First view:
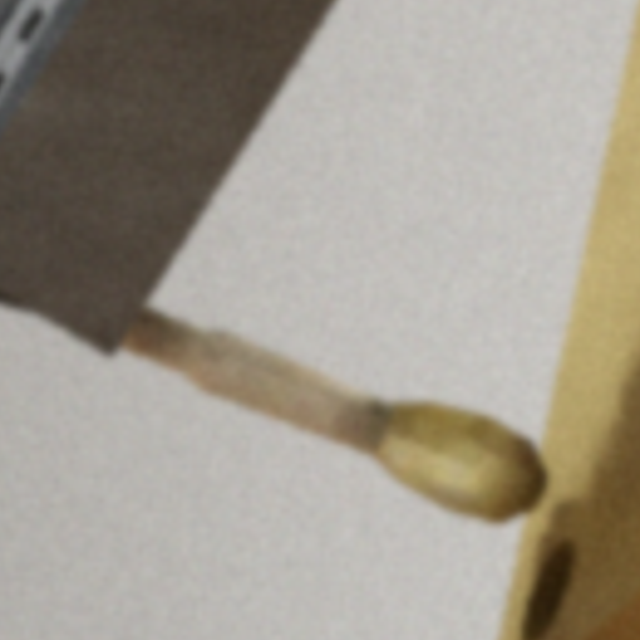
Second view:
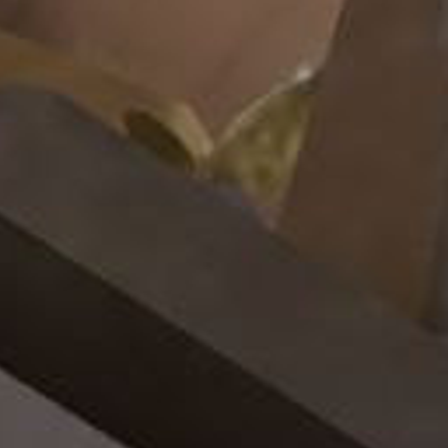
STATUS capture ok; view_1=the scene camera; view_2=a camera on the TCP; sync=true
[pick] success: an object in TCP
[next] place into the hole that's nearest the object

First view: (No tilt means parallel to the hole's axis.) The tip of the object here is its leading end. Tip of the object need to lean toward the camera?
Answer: Yes

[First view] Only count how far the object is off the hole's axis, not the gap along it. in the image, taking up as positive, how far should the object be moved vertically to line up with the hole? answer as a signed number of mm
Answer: -5 mm

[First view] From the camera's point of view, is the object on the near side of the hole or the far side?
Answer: The far side.

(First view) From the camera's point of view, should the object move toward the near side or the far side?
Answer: Toward the near side.
